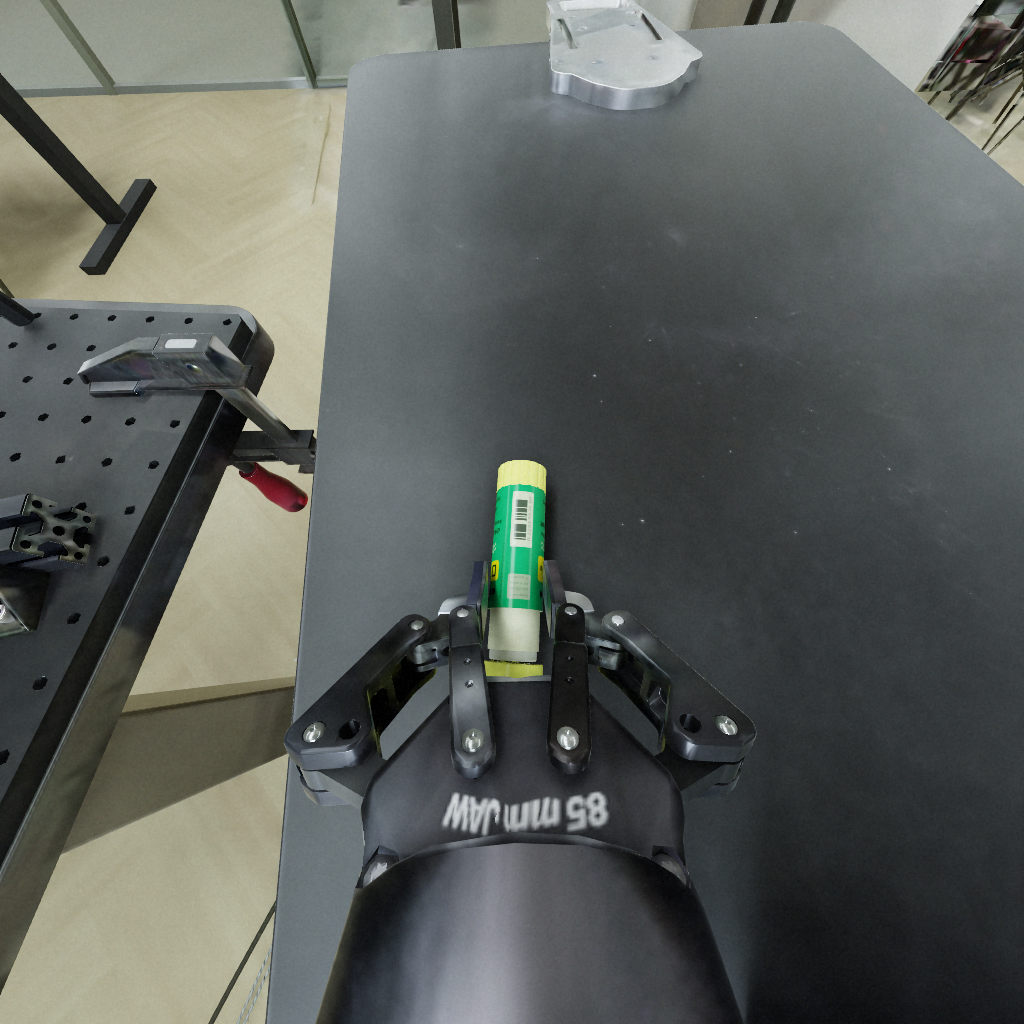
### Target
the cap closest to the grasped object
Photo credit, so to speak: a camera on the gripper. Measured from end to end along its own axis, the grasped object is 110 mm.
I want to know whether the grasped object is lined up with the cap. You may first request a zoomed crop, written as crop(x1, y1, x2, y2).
crop(370, 480, 630, 740)
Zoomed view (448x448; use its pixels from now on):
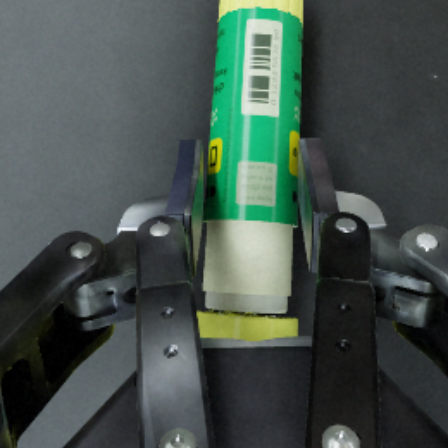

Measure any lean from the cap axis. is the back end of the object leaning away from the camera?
no

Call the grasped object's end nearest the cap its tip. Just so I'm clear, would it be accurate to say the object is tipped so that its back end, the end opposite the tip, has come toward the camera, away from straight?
Yes
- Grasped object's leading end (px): (245,310)
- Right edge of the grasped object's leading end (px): (286,312)
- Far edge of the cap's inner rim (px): (246,314)
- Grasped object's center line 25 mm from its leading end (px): (250,224)
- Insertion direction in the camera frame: [-0.07, 0.92, -0.38]
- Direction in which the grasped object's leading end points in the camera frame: [-0.06, 0.94, -0.34]
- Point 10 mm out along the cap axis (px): (248,279)
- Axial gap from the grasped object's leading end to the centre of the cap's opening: 1.3 mm
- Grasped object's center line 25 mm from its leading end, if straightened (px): (251,225)
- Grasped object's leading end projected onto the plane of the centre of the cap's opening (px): (245,314)
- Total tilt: 2 degrees
